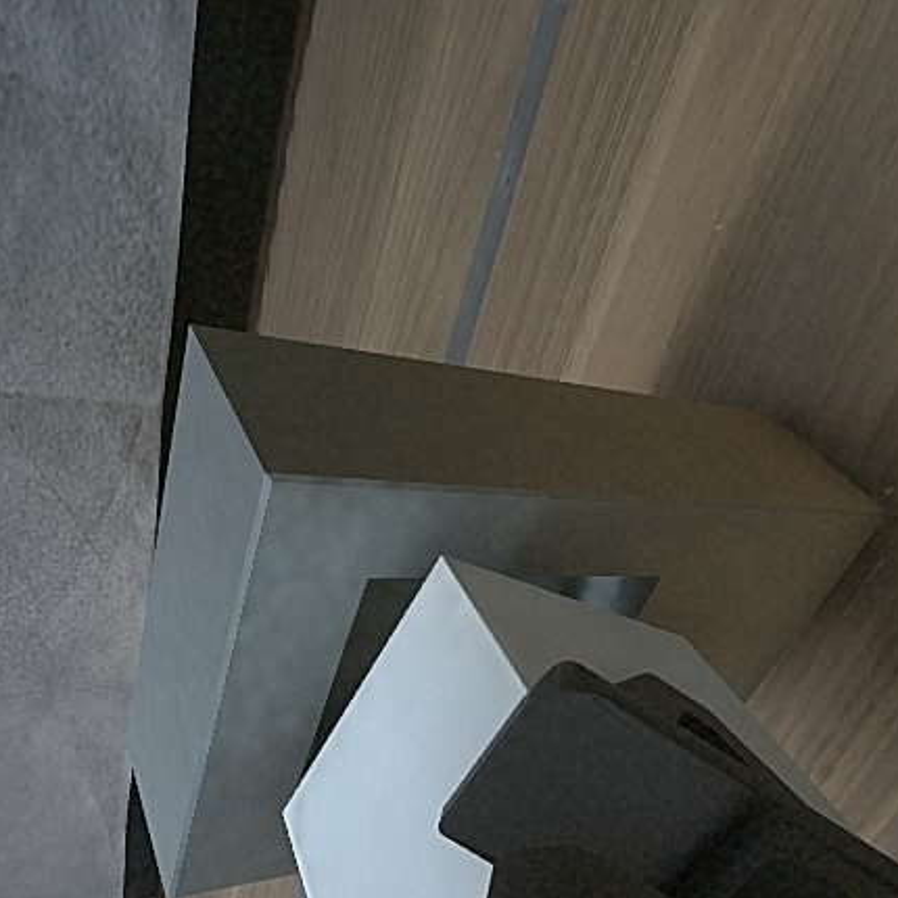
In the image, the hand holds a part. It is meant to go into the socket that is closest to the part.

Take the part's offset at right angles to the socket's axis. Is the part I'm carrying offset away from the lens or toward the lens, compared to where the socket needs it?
It's offset toward the lens.
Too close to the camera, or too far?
Too close.
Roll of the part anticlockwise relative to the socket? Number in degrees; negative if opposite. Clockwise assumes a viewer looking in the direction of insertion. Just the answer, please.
-14
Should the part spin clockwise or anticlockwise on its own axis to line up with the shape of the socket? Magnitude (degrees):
14° anticlockwise
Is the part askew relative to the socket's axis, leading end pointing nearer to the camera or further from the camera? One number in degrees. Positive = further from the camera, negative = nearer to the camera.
7
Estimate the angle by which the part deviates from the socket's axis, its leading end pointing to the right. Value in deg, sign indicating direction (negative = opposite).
1
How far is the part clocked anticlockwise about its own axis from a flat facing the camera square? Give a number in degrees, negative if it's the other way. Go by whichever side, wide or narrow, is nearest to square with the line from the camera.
36
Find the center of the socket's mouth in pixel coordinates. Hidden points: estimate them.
[473, 700]
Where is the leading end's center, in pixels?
[491, 720]
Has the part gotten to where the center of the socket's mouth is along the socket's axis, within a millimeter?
No
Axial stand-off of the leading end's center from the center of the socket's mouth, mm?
10.6 mm
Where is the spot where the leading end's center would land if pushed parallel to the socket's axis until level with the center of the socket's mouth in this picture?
[469, 684]
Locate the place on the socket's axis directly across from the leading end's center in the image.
[494, 735]
